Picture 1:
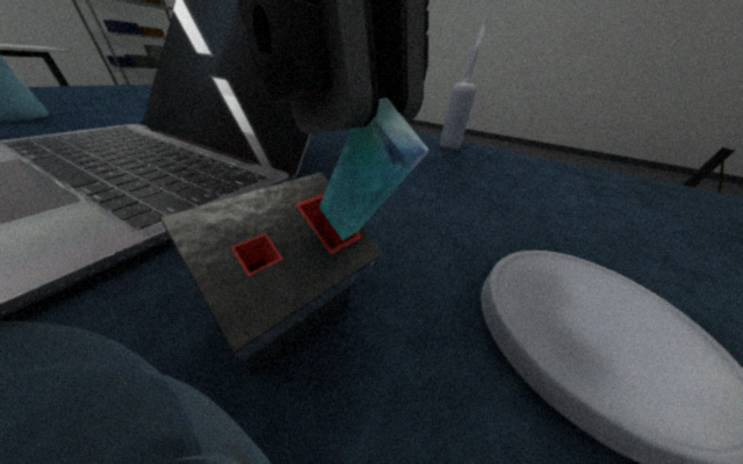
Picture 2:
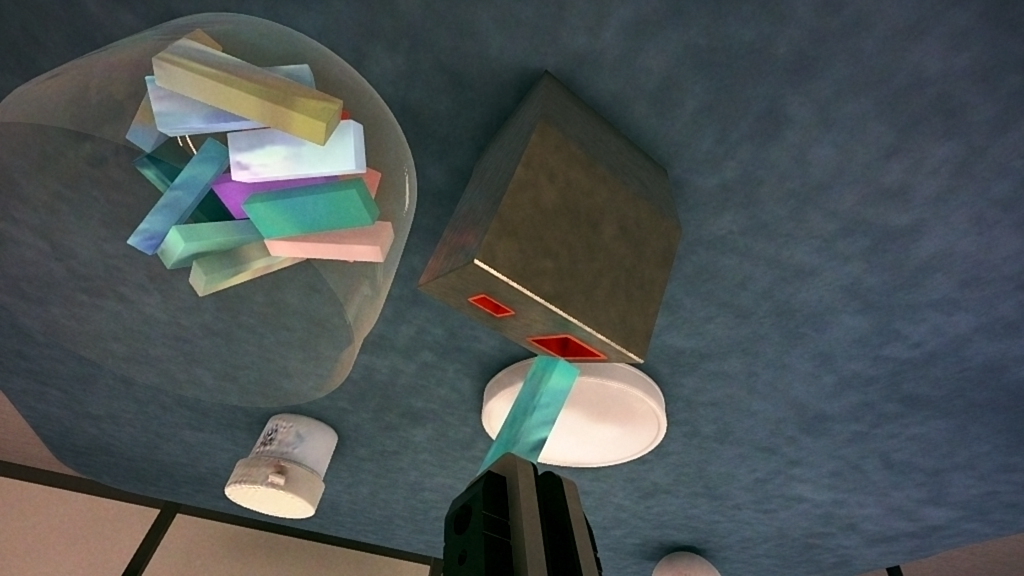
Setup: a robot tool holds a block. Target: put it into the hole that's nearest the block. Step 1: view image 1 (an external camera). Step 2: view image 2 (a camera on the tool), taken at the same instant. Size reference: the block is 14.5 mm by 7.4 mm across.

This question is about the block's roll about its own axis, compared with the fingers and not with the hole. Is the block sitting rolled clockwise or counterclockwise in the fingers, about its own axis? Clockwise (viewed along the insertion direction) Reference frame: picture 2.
Counterclockwise
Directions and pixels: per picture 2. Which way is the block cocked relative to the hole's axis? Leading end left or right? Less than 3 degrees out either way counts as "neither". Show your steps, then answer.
Leading end at (558, 362)
20 mm back along its center line: (527, 425)
If it were straight, that would be at (534, 428)
The difference has a component of 7.8 px left
At about 3.64 px/mm, that's 7.8 / 3.64 = 2.1 mm
Its tail end leans asin(2.1 / 20) = 6° that way, so its leading end points right
Answer: Right
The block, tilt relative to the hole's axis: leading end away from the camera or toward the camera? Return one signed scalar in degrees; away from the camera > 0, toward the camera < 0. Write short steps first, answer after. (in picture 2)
If it were straight, the block would be seen about 77° from end-on
It's seen about 79° from end-on
Its tail end leans 79 - 77 = 2° away from the camera, so its leading end points toward the camera
Answer: -2
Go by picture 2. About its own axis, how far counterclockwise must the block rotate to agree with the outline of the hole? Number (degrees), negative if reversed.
-3
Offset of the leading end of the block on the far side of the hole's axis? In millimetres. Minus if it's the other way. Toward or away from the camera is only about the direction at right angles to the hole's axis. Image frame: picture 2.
2.8
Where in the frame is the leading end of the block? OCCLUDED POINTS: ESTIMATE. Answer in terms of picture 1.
(338, 219)
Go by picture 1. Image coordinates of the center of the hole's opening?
(329, 220)
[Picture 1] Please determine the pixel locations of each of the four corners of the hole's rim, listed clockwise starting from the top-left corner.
(299, 206), (328, 195), (358, 235), (330, 250)
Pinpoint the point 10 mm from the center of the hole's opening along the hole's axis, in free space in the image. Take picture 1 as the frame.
(336, 204)
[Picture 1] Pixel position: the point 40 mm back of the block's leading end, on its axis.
(392, 134)
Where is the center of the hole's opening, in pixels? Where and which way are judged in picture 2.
(564, 348)
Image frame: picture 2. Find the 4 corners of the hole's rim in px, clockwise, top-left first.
(530, 339), (567, 336), (602, 357), (561, 357)
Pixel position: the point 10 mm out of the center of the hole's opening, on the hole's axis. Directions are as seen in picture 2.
(552, 380)
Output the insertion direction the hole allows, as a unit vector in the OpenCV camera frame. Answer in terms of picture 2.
[0.37, -0.87, 0.34]
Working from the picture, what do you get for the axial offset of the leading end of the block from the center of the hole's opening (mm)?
3.8 mm
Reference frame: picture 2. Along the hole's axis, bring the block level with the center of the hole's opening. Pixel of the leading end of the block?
(562, 350)
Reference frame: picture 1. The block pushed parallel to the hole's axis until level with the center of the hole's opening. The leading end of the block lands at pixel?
(335, 224)
